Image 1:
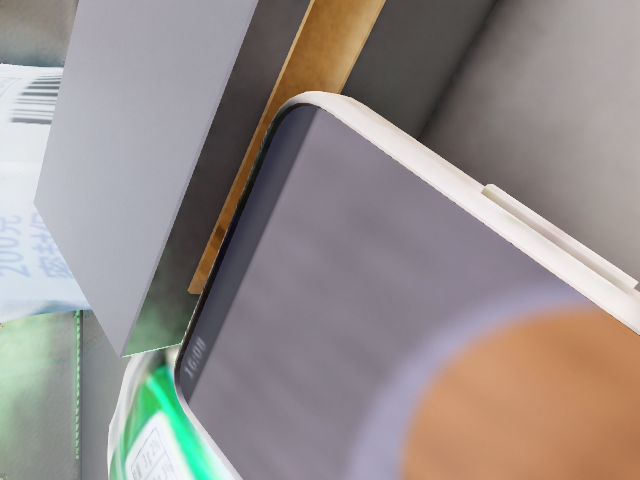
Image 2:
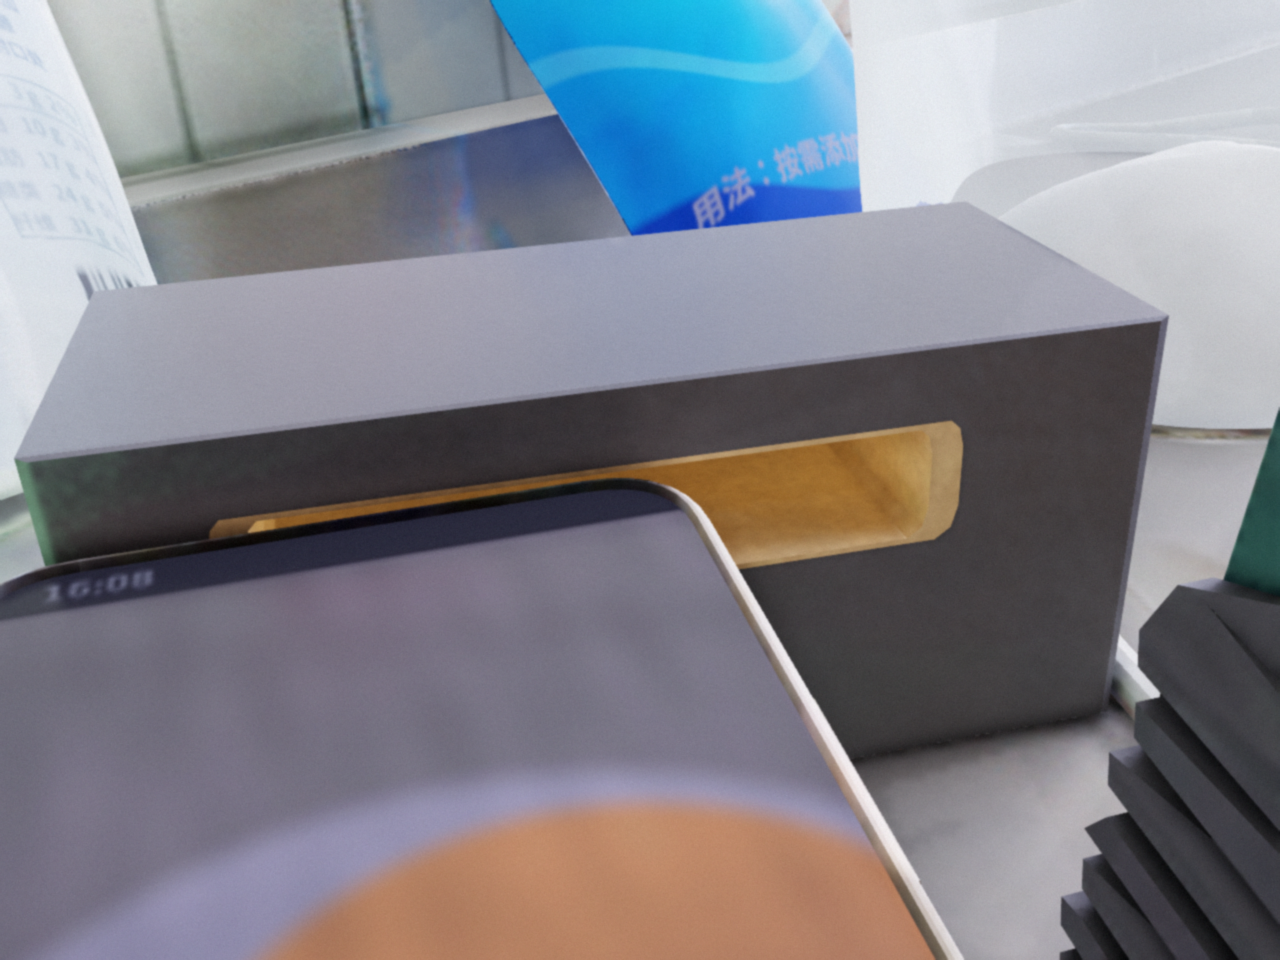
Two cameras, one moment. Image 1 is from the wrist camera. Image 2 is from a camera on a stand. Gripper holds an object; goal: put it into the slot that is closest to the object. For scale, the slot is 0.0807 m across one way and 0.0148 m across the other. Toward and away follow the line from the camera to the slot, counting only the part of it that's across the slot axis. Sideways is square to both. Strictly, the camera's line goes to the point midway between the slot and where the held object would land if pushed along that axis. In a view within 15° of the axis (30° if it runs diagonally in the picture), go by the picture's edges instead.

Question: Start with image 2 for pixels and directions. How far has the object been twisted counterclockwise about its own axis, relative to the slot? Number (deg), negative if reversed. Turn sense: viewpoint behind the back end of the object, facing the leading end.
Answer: 0

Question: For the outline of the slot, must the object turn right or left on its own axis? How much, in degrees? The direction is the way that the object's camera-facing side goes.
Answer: 0°

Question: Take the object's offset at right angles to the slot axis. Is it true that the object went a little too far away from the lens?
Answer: No

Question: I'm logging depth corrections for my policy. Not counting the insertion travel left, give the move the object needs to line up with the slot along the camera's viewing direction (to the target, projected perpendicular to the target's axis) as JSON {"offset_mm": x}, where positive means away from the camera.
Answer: {"offset_mm": 6.7}

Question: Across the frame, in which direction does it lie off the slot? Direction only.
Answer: left

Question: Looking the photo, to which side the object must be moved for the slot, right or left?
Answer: Right

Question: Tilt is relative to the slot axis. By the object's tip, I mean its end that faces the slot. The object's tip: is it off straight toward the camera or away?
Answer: Toward, by 5°.

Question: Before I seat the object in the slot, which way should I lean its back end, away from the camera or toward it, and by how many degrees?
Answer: Toward the camera, by 5 degrees.

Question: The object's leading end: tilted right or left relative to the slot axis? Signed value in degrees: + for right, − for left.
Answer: -2
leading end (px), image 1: (232, 248)
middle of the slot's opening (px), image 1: (297, 115)
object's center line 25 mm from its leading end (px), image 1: (314, 330)
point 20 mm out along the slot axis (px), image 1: (366, 177)
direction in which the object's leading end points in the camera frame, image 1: [-0.66, -0.59, 0.46]
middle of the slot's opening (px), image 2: (608, 529)
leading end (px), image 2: (347, 550)
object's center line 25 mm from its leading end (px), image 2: (367, 697)
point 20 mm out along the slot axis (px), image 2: (646, 620)
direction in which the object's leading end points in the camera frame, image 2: [-0.26, -0.51, 0.82]
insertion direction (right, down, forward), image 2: [-0.22, -0.44, 0.87]
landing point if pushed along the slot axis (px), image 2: (347, 540)
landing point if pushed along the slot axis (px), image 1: (226, 240)

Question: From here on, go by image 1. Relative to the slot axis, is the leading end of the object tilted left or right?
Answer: left

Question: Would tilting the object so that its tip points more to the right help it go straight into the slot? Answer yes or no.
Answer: yes
